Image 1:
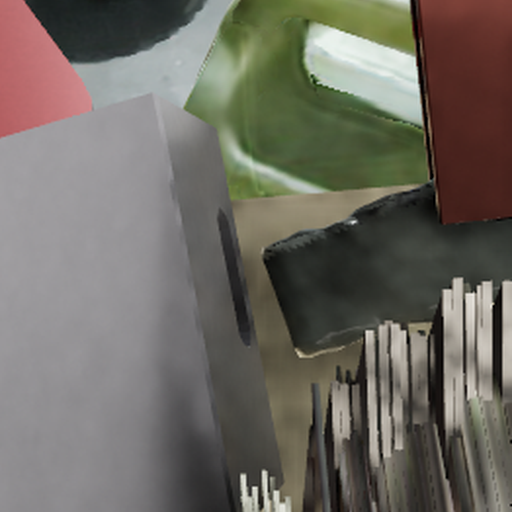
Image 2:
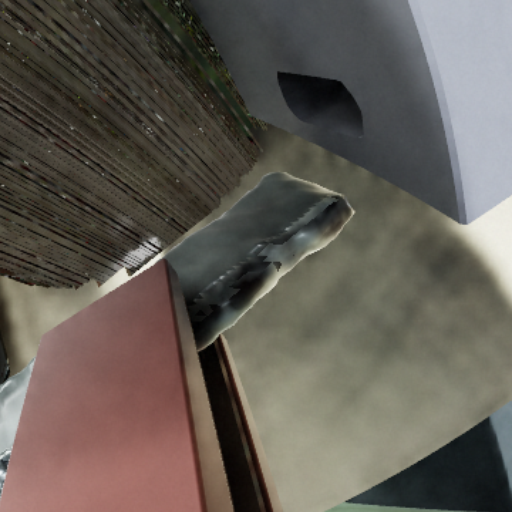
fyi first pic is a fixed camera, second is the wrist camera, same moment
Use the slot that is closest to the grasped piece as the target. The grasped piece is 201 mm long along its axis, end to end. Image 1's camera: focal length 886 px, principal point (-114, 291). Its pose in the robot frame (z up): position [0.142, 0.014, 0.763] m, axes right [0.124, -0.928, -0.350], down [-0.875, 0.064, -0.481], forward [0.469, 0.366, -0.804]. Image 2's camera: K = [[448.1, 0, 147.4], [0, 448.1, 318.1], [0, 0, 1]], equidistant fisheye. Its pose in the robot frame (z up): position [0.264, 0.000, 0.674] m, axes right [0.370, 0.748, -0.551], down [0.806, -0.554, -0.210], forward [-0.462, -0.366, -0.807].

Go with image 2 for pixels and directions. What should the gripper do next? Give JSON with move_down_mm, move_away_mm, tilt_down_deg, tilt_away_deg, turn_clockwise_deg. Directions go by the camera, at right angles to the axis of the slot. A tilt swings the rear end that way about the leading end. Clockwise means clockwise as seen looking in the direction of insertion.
{"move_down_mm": -11.9, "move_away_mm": -11.9, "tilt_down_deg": -7, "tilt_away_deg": 7, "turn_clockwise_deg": 0}
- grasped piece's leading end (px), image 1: (277, 303)
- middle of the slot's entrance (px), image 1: (234, 277)
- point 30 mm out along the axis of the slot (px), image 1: (438, 240)
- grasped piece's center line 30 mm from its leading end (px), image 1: (461, 244)
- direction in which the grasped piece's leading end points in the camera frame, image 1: [-0.82, 0.34, 0.47]
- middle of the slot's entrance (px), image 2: (316, 103)
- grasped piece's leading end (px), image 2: (316, 190)
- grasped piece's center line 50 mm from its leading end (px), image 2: (81, 374)
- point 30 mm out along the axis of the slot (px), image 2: (136, 202)
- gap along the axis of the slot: 3.2 mm
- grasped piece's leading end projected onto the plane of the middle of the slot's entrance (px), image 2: (331, 181)
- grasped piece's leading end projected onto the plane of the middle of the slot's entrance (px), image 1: (259, 306)

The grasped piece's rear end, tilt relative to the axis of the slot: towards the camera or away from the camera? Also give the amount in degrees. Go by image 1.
away, 4 degrees

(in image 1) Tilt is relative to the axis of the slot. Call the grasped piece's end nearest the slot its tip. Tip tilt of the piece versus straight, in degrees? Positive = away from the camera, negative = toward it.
-4°
